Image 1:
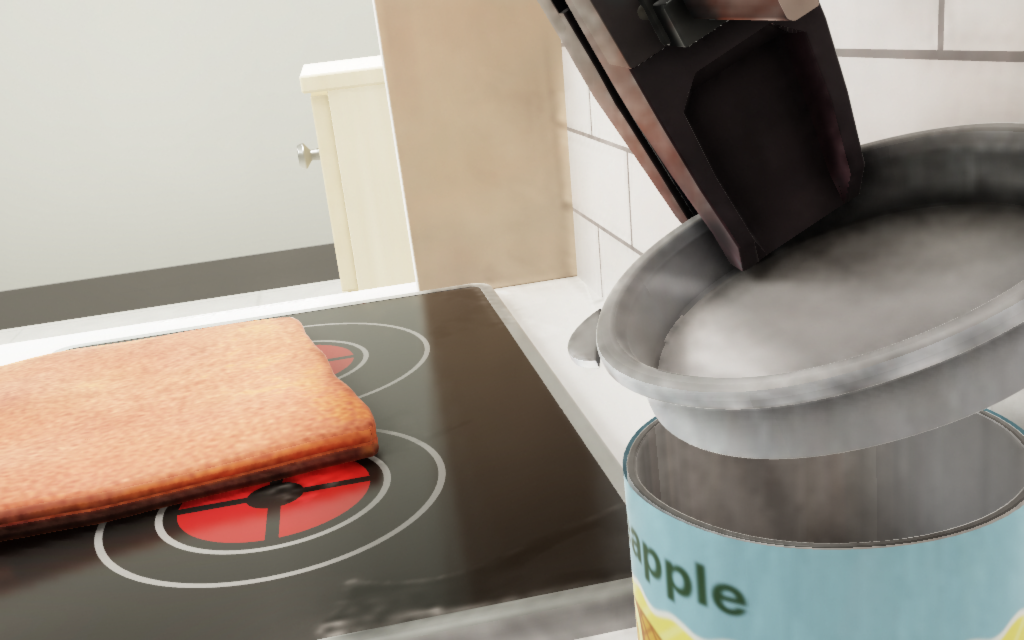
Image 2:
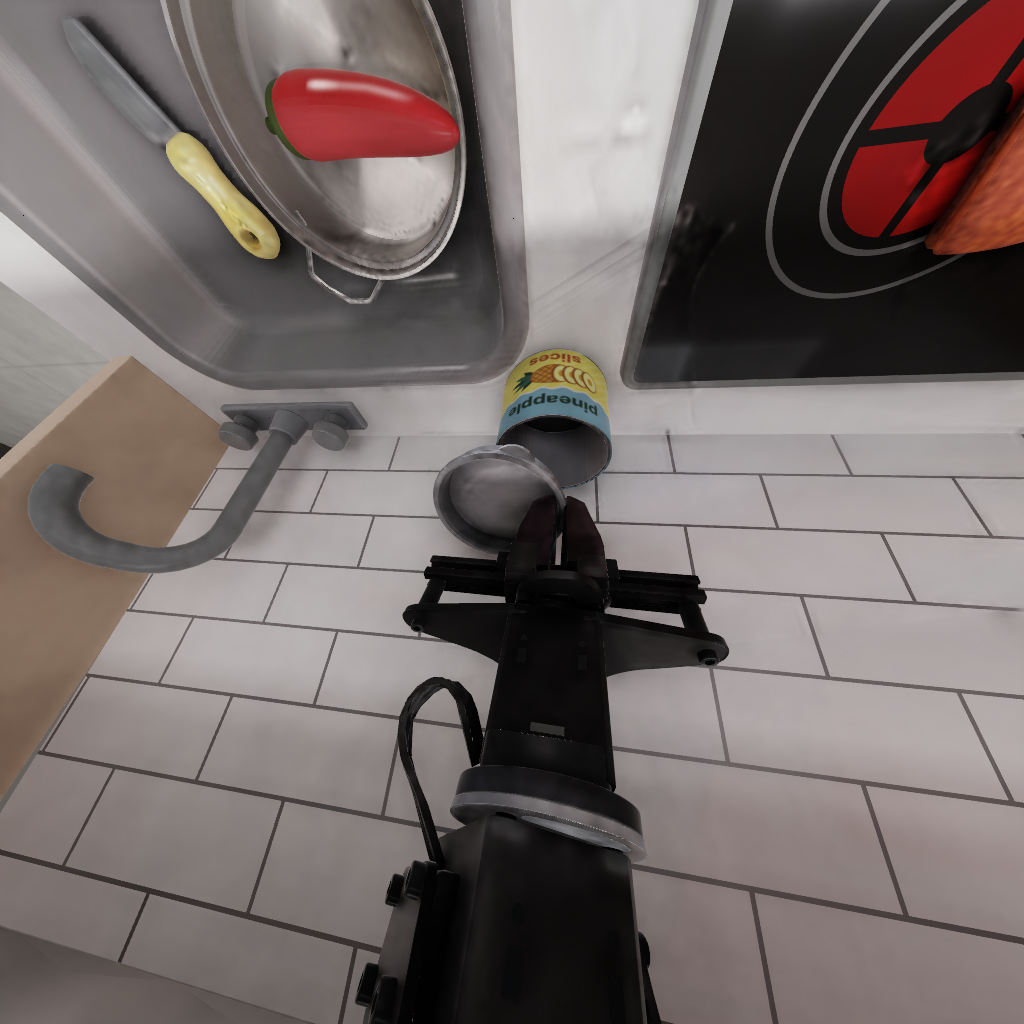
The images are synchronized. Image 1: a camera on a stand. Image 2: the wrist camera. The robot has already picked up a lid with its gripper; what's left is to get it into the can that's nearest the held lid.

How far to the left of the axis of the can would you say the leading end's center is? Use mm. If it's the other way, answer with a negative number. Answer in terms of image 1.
-5.8

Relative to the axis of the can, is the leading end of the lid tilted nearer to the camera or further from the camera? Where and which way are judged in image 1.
further

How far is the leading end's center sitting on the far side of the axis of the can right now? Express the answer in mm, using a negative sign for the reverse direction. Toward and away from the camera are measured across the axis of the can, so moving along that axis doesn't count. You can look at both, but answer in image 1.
-23.3

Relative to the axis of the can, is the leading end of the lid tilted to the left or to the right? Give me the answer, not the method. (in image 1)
right

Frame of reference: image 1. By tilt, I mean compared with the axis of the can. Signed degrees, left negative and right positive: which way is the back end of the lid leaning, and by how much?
-16°
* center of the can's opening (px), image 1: [822, 450]
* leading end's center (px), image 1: [860, 320]
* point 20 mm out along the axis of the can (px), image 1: [818, 333]
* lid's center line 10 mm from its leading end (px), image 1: [837, 255]
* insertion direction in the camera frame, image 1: [0.11, 0.95, 0.28]
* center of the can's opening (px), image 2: [551, 457]
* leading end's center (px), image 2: [502, 496]
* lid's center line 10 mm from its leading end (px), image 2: [498, 509]
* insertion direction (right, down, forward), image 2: [0.10, -0.87, 0.47]
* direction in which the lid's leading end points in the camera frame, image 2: [0.17, -0.66, 0.73]
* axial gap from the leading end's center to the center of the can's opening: 29.4 mm
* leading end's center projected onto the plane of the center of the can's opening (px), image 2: [508, 451]
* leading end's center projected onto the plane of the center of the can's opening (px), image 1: [864, 521]
